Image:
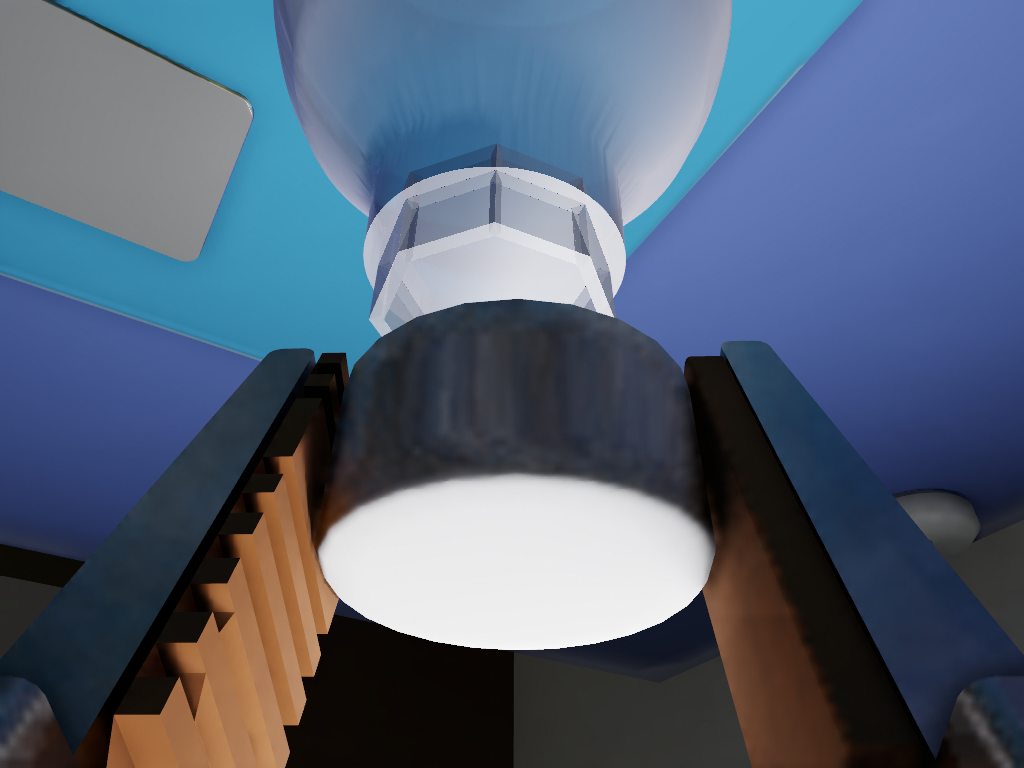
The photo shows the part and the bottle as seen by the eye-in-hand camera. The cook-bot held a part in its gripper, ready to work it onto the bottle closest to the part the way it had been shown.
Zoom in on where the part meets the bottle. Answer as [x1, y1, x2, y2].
[130, 100, 730, 700]
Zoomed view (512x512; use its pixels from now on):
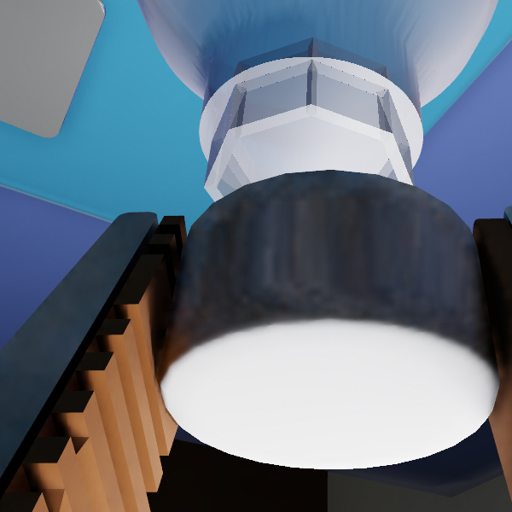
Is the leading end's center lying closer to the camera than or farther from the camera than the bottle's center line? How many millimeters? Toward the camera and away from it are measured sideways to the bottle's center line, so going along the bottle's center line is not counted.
1.6 mm closer
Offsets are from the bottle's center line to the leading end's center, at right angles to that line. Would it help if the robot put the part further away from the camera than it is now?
Yes
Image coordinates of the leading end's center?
(330, 266)
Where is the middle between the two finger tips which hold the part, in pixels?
(330, 278)
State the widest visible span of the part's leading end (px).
294
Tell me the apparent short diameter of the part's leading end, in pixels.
179
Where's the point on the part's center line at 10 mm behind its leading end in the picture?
(329, 352)
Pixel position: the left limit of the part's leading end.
(184, 263)
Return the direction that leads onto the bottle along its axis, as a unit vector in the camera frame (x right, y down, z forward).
[0.00, -0.77, 0.63]
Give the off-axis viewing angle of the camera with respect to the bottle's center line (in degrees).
46.1
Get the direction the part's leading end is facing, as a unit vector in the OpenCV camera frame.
[0.01, -0.78, 0.63]
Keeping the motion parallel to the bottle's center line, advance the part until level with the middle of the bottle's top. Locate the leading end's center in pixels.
(330, 180)
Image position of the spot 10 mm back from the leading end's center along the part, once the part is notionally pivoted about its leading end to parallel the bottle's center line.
(330, 351)
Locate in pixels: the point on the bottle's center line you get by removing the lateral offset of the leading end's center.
(308, 275)
